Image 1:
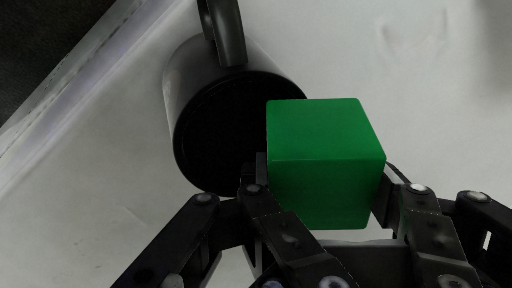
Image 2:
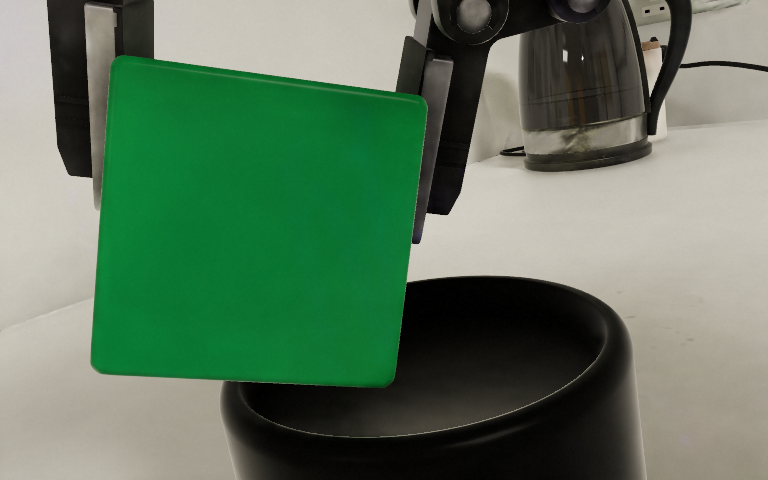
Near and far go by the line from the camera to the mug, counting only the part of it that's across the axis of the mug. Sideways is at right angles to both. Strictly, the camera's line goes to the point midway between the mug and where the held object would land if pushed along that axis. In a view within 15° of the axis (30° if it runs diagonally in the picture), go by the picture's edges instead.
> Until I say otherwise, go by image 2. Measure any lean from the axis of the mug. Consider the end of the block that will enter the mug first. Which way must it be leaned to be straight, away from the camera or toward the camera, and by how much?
Away from the camera, 5.2°
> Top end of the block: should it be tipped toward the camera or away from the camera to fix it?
toward
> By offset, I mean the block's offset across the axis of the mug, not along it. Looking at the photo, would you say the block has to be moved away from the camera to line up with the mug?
Yes
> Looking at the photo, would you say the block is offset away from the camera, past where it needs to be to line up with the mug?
No
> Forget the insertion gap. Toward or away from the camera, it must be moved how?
Away from the camera
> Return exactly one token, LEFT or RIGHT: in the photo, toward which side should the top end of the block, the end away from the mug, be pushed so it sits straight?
LEFT
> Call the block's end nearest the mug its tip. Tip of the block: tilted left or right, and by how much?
Left by 17.0°
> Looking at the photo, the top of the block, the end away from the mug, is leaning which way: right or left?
right
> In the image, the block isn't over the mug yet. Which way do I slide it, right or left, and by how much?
Right, 34.3 mm
